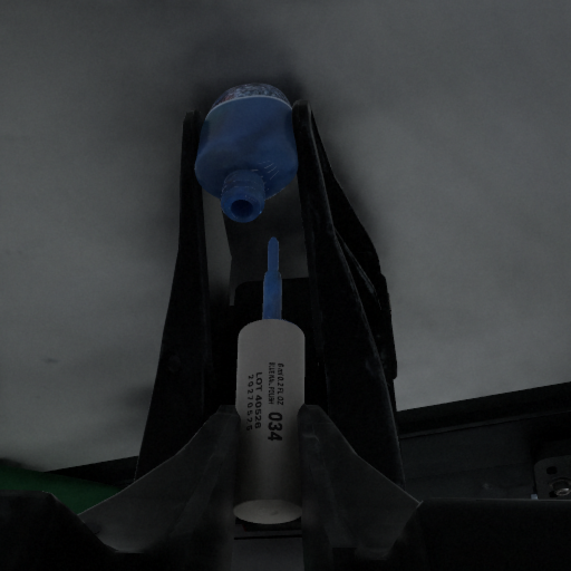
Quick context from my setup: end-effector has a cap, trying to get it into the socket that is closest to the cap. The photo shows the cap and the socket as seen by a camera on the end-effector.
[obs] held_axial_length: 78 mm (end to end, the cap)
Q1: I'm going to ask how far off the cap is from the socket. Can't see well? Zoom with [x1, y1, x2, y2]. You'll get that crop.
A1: [200, 150, 350, 300]
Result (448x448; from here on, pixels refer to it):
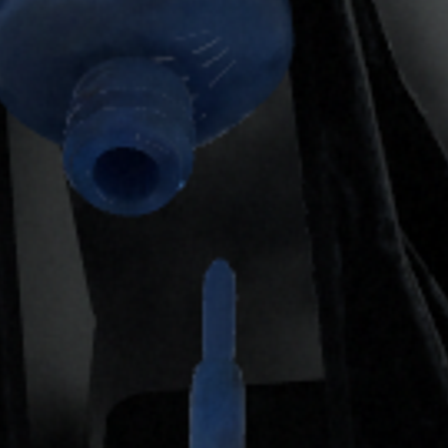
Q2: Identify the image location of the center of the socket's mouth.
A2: (126, 174)
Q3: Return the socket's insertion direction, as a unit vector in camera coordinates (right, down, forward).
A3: [0.01, -0.73, 0.68]
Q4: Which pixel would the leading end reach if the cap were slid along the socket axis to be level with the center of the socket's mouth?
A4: (221, 223)
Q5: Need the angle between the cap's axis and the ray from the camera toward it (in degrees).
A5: 46
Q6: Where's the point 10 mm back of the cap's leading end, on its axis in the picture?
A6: (218, 343)
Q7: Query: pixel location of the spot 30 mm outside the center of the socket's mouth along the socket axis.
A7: (106, 405)
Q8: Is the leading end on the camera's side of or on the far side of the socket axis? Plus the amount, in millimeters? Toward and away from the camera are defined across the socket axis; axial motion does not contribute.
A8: 5.5 mm to the far side
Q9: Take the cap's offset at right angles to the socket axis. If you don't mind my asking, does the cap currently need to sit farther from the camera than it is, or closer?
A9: closer
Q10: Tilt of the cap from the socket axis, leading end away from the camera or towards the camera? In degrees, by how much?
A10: 4° towards
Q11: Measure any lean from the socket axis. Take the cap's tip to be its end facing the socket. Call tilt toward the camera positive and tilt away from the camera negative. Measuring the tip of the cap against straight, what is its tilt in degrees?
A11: +4°
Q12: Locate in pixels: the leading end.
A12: (220, 264)
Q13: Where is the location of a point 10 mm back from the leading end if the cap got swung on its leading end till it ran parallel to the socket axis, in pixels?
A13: (218, 338)
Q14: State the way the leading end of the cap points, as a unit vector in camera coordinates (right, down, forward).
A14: [0.00, -0.77, 0.63]
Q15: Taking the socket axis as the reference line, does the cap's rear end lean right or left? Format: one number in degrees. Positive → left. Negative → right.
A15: 0
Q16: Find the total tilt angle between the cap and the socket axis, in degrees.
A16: 4
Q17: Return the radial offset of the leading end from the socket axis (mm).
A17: 10.9
